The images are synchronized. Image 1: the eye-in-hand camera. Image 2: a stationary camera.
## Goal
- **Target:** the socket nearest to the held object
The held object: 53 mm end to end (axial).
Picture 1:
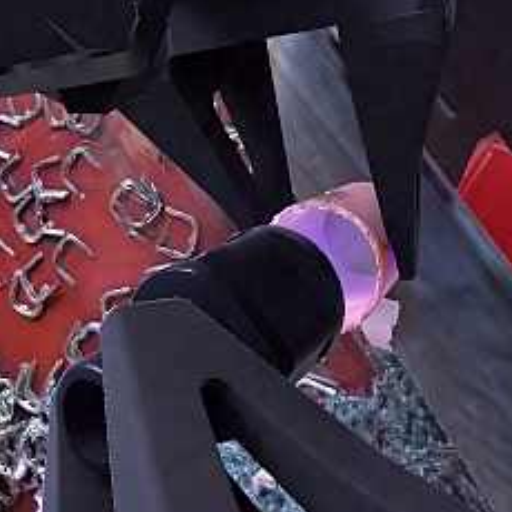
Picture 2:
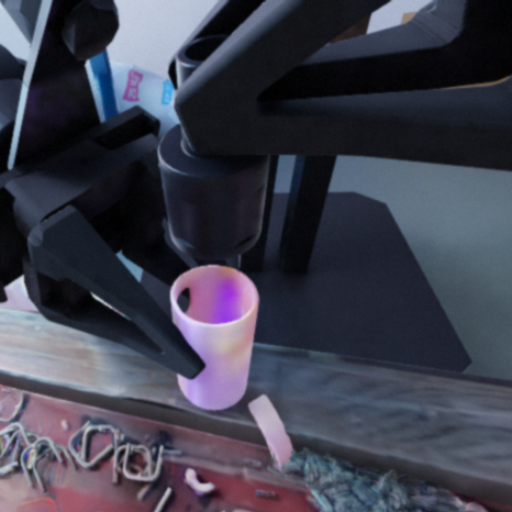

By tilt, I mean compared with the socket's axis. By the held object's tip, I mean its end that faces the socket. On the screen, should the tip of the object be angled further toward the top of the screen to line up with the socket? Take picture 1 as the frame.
No
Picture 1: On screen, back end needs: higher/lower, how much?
Higher, 5°
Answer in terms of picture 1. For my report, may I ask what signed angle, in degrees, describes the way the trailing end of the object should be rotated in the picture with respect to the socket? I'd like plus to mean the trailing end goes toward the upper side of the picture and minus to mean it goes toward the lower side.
+5°
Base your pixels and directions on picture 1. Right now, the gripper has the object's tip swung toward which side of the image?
Right
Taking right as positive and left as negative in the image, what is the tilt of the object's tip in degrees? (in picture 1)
8°
